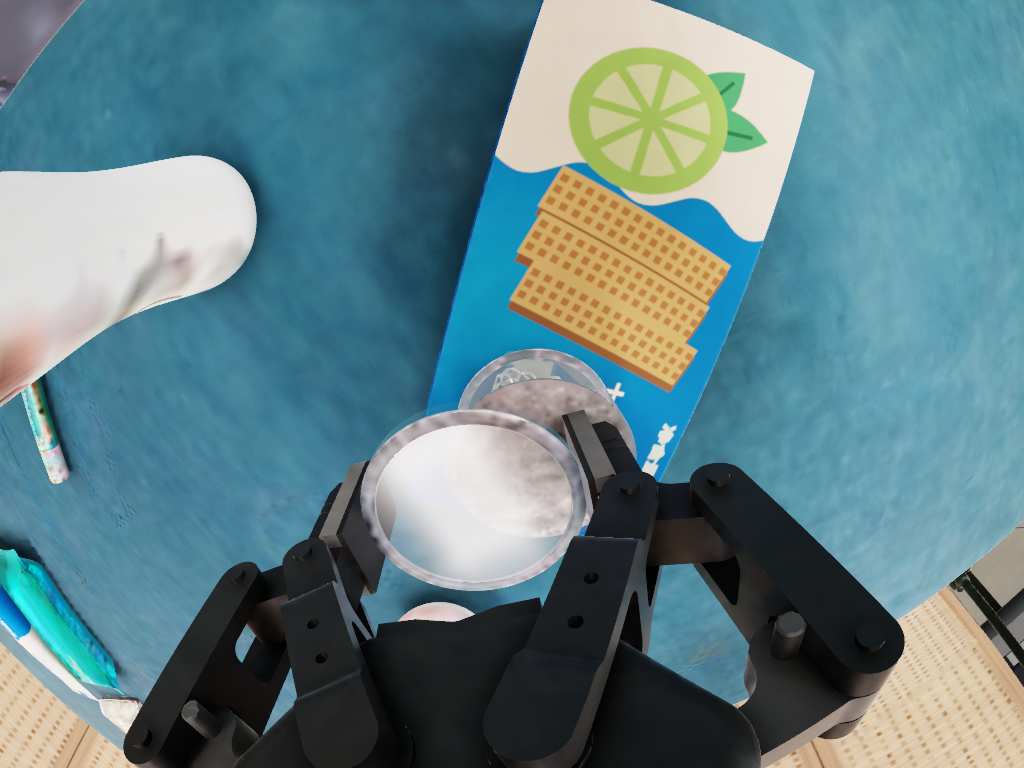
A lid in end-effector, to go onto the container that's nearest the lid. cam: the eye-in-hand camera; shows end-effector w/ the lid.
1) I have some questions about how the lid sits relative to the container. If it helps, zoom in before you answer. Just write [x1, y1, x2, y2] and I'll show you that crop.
[300, 260, 780, 740]
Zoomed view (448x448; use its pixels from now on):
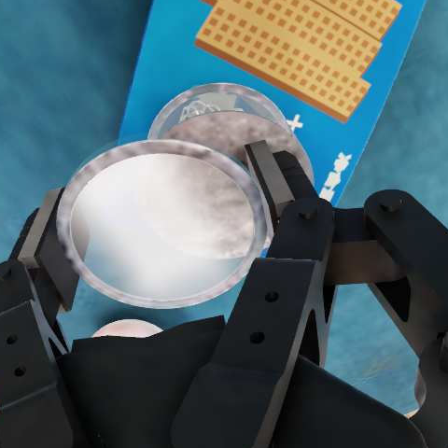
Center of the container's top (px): (225, 192)
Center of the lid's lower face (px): (162, 224)
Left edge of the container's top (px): (134, 194)
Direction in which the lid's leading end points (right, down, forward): [-0.07, -0.38, 0.92]
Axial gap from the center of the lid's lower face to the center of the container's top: 15.4 mm
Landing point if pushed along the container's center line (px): (164, 195)
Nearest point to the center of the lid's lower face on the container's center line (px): (228, 221)
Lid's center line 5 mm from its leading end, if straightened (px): (161, 234)

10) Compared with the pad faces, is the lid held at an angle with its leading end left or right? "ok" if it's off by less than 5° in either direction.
ok

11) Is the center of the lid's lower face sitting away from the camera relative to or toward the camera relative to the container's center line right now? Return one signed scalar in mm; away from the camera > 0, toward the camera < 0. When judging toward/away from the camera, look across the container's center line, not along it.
0.5

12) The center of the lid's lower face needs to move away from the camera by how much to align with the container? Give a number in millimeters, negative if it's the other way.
-0.5

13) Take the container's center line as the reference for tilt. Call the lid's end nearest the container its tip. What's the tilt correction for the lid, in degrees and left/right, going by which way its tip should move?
3° right

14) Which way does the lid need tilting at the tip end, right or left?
Right

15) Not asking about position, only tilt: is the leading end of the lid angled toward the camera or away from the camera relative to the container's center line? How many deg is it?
Away, 1°
